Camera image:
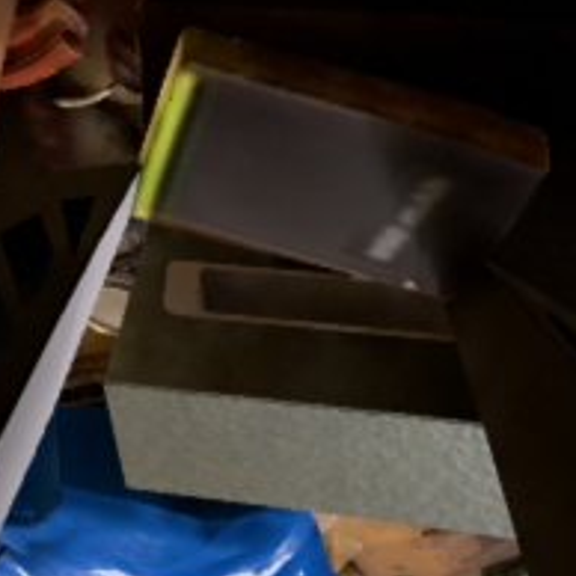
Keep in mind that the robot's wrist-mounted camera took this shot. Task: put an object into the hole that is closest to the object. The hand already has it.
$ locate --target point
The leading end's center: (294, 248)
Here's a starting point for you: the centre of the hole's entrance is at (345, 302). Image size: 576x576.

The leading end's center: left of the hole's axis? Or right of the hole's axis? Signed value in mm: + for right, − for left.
-9.1
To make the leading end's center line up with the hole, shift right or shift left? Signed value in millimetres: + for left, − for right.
-9.1
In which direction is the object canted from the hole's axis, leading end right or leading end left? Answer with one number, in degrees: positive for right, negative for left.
-15
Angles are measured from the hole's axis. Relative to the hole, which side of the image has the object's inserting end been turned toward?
Left
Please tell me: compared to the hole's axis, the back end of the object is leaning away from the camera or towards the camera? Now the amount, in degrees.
Towards, 4°
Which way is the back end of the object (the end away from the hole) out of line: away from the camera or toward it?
Toward it
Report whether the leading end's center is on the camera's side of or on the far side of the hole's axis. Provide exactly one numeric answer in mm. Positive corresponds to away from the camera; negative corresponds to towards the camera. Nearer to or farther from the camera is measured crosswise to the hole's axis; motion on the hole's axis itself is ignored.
-15.6
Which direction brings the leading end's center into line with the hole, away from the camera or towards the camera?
Away
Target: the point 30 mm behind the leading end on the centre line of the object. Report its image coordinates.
(343, 127)
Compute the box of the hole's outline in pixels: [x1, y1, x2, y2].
[191, 267, 507, 341]
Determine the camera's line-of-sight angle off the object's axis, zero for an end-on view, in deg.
38°
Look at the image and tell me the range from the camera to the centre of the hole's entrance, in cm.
18.8 cm
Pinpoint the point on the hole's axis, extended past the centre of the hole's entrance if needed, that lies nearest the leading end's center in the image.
(346, 179)
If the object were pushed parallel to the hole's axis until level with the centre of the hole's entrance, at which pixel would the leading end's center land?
(298, 372)
